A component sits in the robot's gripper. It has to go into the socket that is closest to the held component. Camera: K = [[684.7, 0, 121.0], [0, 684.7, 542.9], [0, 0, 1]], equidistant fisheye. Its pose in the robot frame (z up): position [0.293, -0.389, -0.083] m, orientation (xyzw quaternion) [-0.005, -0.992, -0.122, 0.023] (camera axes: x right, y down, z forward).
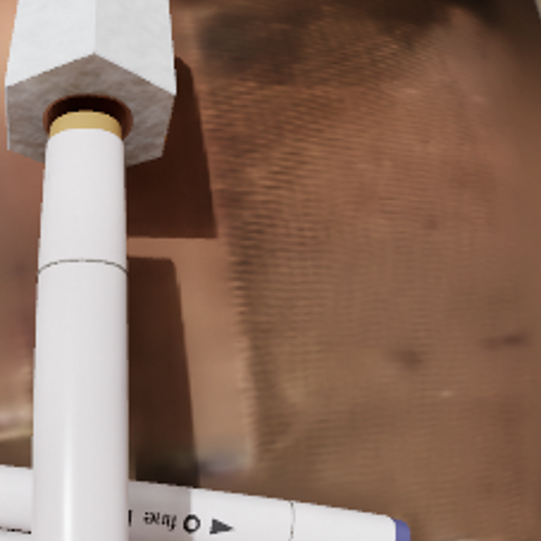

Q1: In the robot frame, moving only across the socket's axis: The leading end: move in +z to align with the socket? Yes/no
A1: No
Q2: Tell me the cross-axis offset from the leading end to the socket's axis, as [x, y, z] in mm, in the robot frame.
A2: [-0.3, 1.5, -3.2]
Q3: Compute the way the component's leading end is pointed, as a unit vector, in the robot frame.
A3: [-0.02, -0.94, -0.34]
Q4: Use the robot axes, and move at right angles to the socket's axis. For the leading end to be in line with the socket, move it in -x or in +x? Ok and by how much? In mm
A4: 0 mm
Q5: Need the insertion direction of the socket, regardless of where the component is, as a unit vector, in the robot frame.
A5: [-0.02, -0.90, -0.43]
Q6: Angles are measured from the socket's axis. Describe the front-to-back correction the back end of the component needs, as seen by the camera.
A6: Leaning toward the camera
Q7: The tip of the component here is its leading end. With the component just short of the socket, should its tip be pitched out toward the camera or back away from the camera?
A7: Back away from the camera
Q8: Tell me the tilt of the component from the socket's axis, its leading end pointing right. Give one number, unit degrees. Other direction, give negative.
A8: 0
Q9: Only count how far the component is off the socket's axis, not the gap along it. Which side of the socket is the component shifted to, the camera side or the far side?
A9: The camera side, 4 mm.
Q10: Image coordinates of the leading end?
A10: (85, 128)
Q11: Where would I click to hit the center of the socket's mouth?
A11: (87, 121)
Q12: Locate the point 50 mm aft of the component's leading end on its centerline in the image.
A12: (81, 347)
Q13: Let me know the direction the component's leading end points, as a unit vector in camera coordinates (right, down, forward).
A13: [0.00, -1.00, 0.10]
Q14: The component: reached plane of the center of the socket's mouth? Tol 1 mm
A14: No
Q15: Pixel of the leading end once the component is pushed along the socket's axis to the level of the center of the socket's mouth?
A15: (86, 110)
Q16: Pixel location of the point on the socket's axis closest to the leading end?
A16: (87, 140)
